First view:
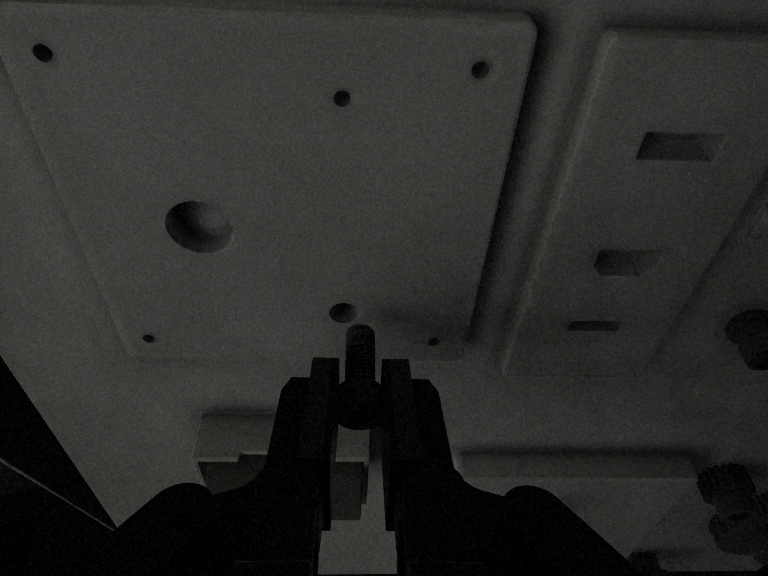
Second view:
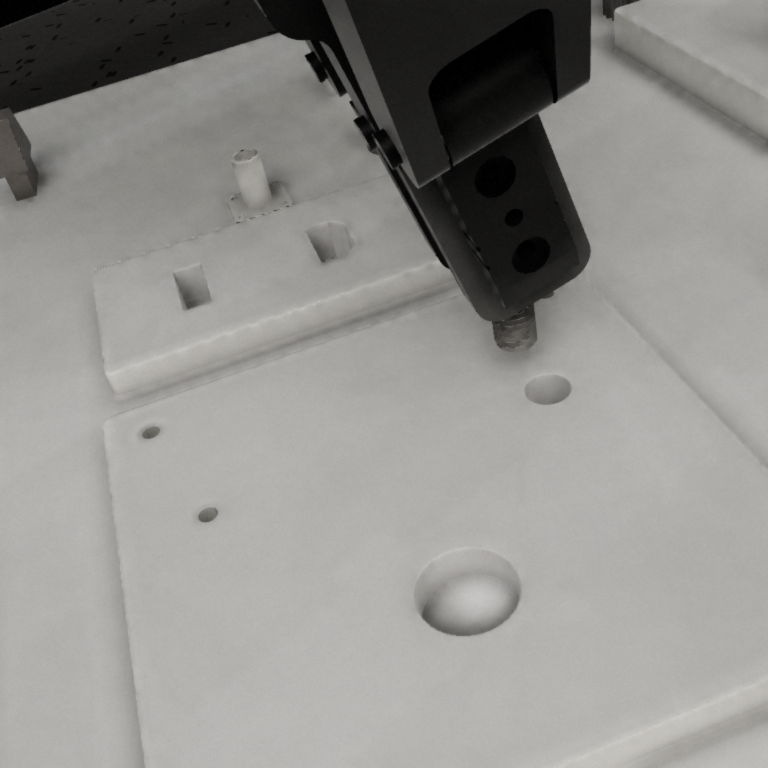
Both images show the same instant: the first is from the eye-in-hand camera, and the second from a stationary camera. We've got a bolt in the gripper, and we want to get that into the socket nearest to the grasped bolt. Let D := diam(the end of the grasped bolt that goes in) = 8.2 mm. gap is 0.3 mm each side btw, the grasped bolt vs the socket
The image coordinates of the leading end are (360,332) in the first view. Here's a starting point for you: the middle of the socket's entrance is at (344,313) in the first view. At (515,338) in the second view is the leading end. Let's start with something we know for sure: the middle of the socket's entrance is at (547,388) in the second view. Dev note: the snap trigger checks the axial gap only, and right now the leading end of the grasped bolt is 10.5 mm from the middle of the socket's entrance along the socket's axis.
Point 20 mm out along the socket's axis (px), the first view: (342,366)
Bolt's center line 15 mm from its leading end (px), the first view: (360,375)
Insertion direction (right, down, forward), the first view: [-0.02, -0.71, 0.71]
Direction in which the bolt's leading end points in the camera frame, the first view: [-0.02, -0.71, 0.71]
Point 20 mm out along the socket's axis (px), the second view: (539,306)
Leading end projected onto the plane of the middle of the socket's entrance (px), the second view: (521,379)
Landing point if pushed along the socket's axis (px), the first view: (360,306)

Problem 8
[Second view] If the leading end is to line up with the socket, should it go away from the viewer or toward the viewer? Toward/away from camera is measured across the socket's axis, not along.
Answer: Toward

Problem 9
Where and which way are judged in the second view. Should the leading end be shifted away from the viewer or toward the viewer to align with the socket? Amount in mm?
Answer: 3.5 mm toward

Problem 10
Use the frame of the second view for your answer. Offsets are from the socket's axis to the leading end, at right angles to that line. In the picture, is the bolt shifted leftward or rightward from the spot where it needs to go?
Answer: It's shifted leftward.

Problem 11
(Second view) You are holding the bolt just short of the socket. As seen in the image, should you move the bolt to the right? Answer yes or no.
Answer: Yes

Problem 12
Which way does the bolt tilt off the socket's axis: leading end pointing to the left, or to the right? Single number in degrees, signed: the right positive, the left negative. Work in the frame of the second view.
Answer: 0
